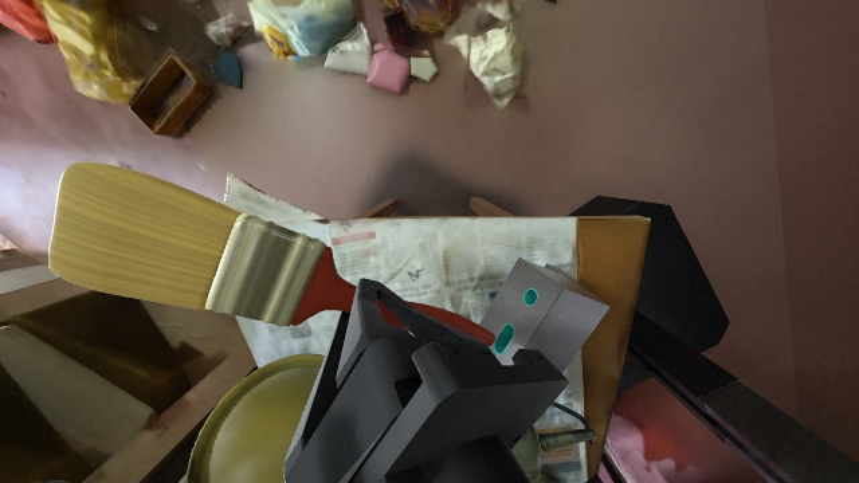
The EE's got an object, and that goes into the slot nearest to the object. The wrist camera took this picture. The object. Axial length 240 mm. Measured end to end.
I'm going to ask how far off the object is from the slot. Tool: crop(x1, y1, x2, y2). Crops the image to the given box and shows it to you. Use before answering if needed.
crop(420, 270, 560, 410)
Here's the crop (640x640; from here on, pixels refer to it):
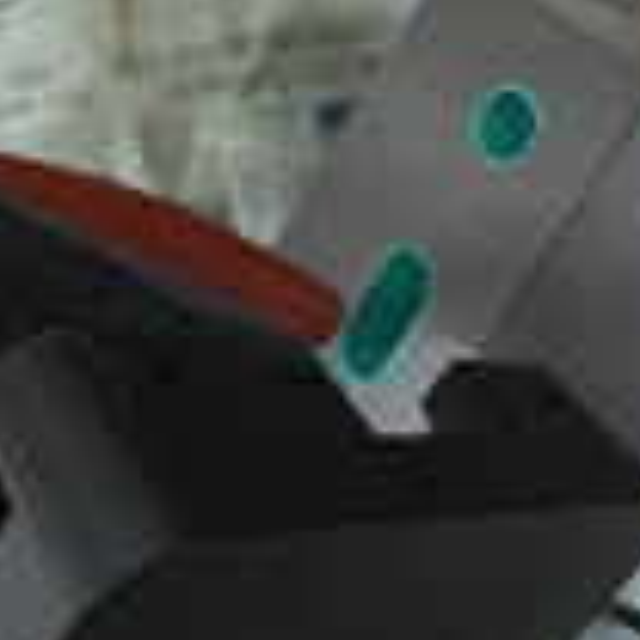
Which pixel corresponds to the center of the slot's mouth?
[383, 315]
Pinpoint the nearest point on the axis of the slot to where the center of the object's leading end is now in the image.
[348, 307]
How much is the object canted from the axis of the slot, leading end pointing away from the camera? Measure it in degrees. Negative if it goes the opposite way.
1
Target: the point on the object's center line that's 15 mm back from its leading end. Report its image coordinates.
[269, 303]
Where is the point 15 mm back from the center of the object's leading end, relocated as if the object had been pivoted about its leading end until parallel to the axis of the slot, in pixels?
[268, 307]
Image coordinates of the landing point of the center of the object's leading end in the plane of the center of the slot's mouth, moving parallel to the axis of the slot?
[373, 331]
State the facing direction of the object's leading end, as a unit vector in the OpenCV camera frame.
[0.85, 0.37, 0.38]
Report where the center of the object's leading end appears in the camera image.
[338, 323]
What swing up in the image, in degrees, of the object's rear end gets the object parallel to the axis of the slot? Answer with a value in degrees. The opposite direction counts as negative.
-2
